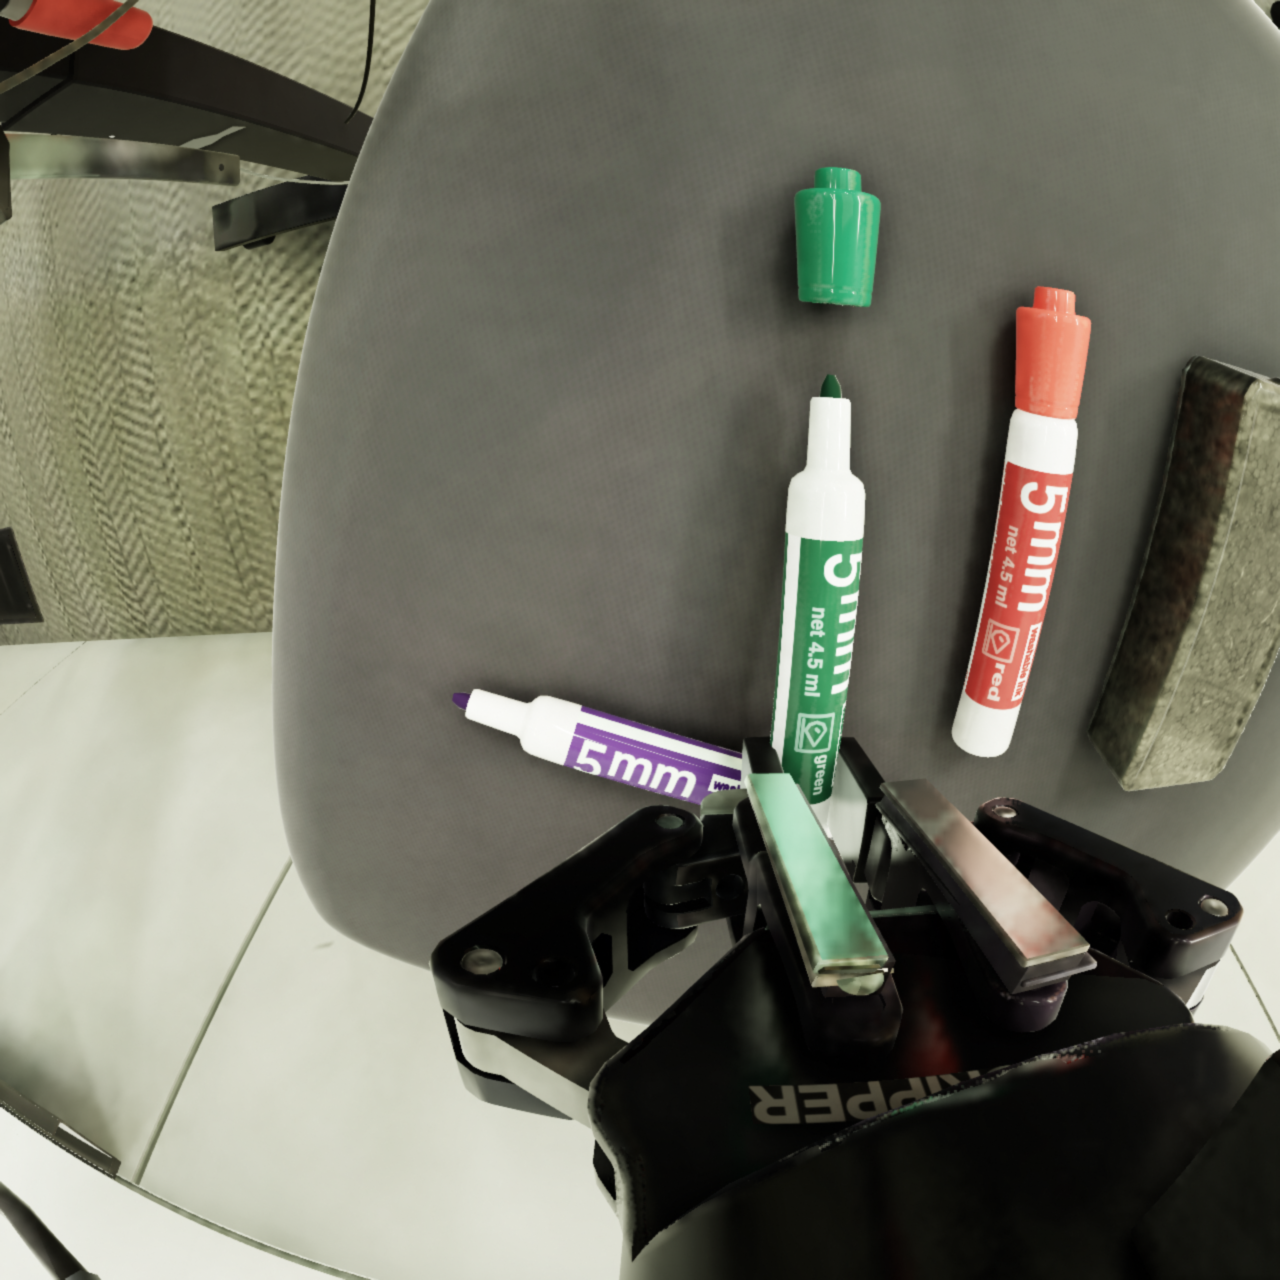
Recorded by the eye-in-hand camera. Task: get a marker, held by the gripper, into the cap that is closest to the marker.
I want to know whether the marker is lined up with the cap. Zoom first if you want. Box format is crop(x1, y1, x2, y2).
crop(690, 230, 960, 500)
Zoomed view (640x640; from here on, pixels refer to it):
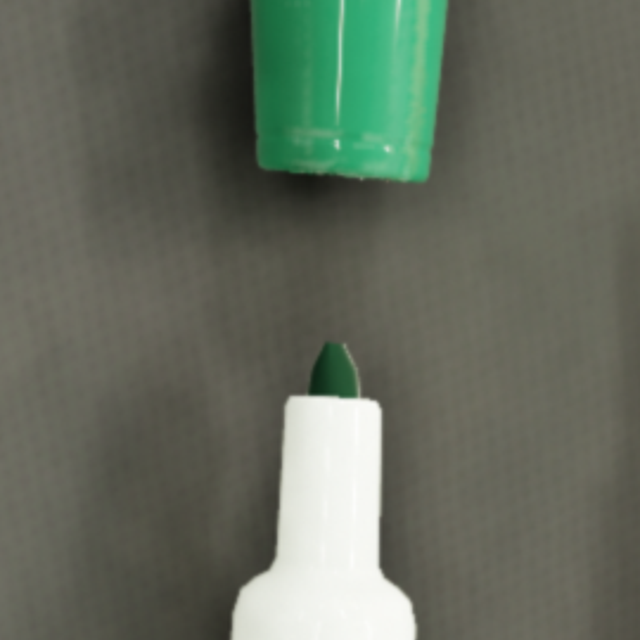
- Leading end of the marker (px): (334, 343)
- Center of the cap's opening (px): (342, 175)
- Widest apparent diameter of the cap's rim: 150 px
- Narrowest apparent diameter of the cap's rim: 2 px
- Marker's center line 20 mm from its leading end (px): (327, 559)
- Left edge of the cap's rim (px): (267, 169)
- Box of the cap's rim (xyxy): [267, 169, 417, 182]
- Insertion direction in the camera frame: [0.00, -0.87, -0.49]
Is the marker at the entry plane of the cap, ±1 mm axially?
No
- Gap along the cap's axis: 15.6 mm
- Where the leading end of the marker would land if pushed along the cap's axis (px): (343, 175)
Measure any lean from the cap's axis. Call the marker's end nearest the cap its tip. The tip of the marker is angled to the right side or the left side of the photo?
It is angled to the left side.
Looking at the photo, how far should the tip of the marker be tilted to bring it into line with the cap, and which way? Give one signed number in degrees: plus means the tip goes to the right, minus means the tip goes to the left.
2°
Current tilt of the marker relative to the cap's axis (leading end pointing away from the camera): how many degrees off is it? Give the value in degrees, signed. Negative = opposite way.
9
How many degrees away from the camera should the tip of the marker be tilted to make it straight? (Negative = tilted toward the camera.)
-9°
